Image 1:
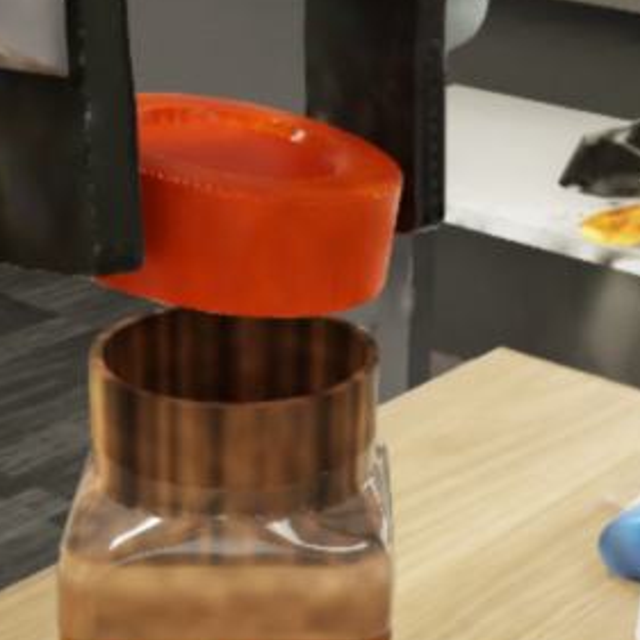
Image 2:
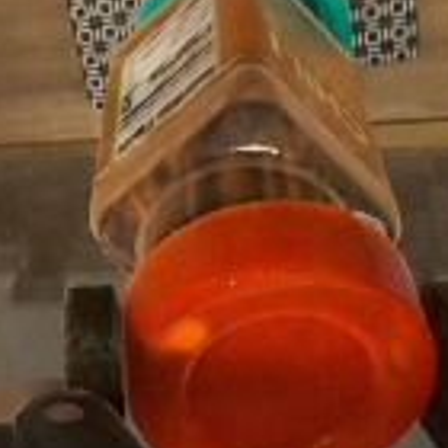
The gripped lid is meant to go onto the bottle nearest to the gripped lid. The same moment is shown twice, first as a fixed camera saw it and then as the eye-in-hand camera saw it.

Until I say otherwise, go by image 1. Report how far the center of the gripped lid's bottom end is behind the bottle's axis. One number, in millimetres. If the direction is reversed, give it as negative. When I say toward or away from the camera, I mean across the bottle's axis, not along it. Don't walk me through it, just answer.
4.6

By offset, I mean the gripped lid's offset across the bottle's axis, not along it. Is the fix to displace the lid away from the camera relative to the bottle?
No

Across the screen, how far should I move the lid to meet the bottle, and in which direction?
2.4 mm to the right

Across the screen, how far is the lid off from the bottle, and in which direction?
2.4 mm to the left

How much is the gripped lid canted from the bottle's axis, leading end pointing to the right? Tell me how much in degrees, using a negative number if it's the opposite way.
-8.7

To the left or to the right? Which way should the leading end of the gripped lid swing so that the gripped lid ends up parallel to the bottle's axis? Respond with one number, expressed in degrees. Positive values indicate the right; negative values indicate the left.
8.7
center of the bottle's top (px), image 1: (235, 350)
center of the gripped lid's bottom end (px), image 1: (216, 251)
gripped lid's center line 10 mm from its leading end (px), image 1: (228, 179)
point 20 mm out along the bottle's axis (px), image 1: (235, 205)
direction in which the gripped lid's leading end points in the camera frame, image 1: [-0.22, 0.92, 0.33]
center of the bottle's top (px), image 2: (248, 301)
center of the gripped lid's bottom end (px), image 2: (263, 319)
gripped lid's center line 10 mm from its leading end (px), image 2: (274, 365)
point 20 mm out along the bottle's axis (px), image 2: (255, 377)
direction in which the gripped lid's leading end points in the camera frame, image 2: [0.00, -0.64, 0.77]
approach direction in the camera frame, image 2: [0.11, -0.55, 0.83]
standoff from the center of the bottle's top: 12.2 mm
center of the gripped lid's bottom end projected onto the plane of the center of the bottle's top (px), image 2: (259, 276)
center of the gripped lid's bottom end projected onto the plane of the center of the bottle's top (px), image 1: (217, 337)

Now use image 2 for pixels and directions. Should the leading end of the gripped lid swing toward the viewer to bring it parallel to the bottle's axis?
no

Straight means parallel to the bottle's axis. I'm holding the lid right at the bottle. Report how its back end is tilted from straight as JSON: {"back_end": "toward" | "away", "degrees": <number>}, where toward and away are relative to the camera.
{"back_end": "away", "degrees": 7.2}
